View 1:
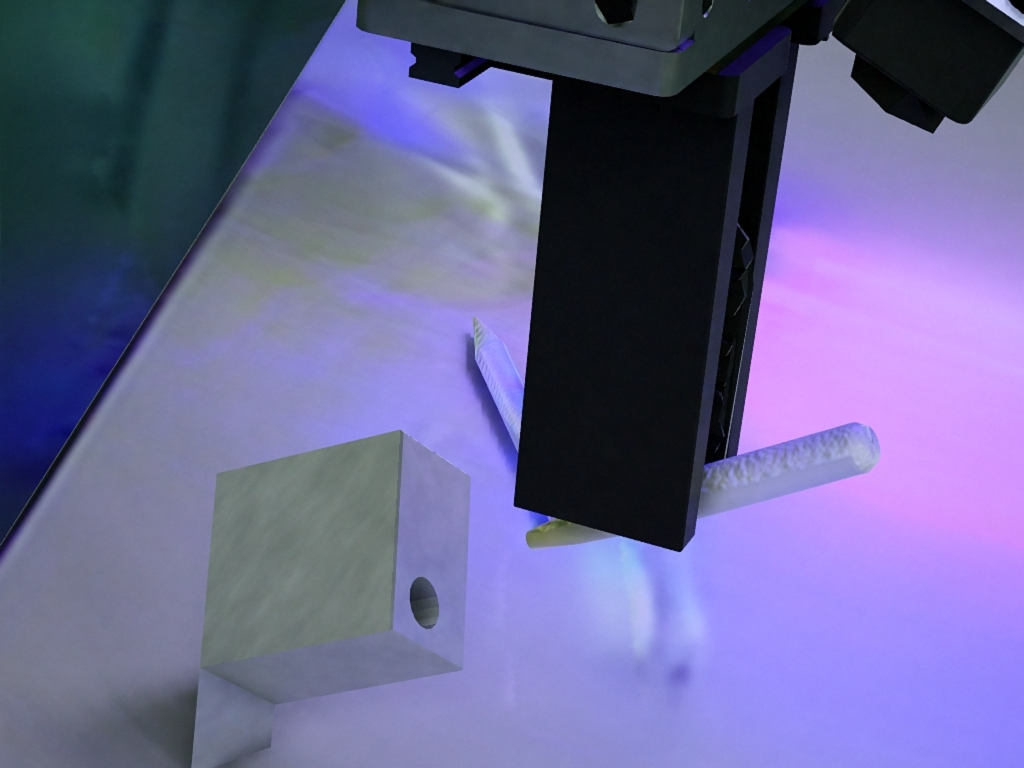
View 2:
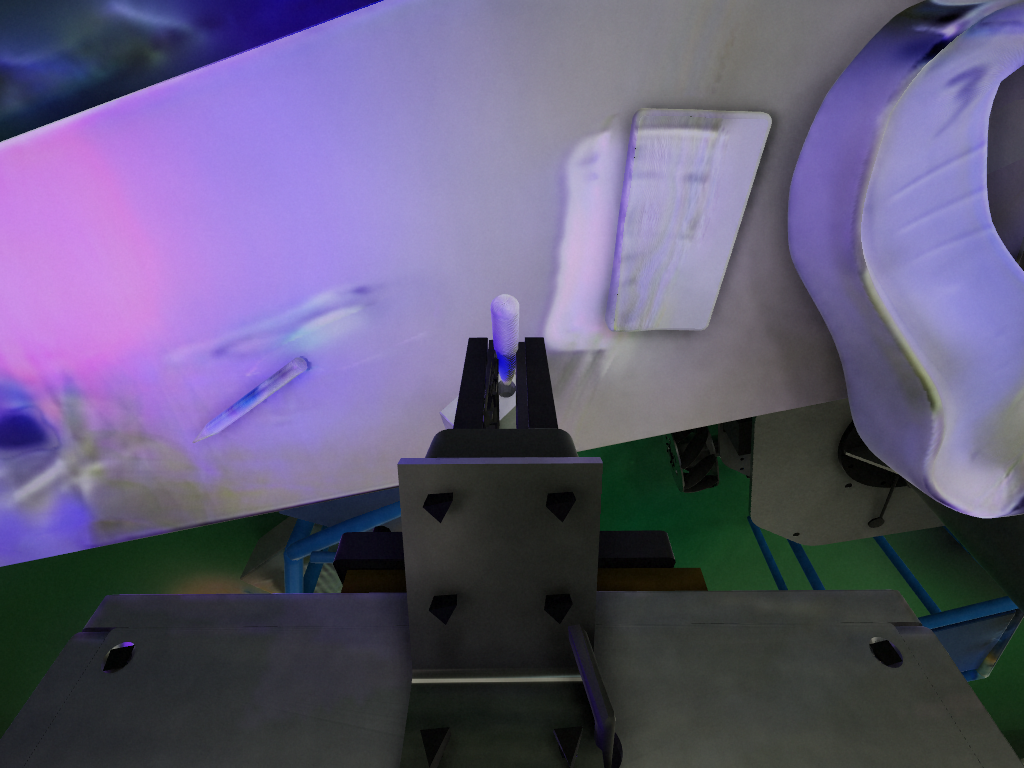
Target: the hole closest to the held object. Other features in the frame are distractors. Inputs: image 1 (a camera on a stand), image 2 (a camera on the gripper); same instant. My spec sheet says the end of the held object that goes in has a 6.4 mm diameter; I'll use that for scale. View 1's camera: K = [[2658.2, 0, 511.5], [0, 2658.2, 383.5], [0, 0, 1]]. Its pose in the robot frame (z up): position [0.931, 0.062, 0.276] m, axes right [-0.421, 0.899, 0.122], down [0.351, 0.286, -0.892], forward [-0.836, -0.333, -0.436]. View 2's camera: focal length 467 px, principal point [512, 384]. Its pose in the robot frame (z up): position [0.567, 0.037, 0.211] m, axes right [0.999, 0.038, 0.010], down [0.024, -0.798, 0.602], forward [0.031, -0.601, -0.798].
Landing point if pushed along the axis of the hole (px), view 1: [408, 566]
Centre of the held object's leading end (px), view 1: [528, 540]

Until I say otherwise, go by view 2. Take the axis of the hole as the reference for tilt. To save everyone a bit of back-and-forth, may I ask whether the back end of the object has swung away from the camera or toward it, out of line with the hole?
Toward

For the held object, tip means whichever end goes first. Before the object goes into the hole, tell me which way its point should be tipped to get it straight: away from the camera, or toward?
Toward

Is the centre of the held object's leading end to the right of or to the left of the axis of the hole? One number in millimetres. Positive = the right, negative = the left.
0.5
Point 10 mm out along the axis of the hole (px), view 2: [506, 379]
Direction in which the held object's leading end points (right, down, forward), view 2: [0.00, 0.34, 0.94]
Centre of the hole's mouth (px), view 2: [506, 388]
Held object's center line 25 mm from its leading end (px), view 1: [658, 505]
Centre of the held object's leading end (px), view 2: [507, 382]

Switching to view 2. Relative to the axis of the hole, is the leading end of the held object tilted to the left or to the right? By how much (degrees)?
Right, 0.8°
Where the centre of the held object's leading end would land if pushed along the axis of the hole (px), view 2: [506, 403]
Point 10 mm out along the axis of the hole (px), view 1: [473, 593]
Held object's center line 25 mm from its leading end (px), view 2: [506, 357]
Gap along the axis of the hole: 24.0 mm
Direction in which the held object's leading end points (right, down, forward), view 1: [-0.83, 0.26, 0.49]

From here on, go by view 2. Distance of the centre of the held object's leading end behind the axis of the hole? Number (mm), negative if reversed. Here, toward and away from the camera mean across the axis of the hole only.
-7.2

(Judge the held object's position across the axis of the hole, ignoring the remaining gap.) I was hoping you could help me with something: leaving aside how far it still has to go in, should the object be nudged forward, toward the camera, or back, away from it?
back
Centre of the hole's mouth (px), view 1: [424, 602]

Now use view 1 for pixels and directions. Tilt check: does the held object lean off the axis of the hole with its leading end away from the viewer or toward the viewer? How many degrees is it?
Away, 0.2°

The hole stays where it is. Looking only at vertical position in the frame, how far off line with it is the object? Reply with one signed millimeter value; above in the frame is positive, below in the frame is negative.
+6.7 mm

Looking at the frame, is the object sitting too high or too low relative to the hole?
Too high
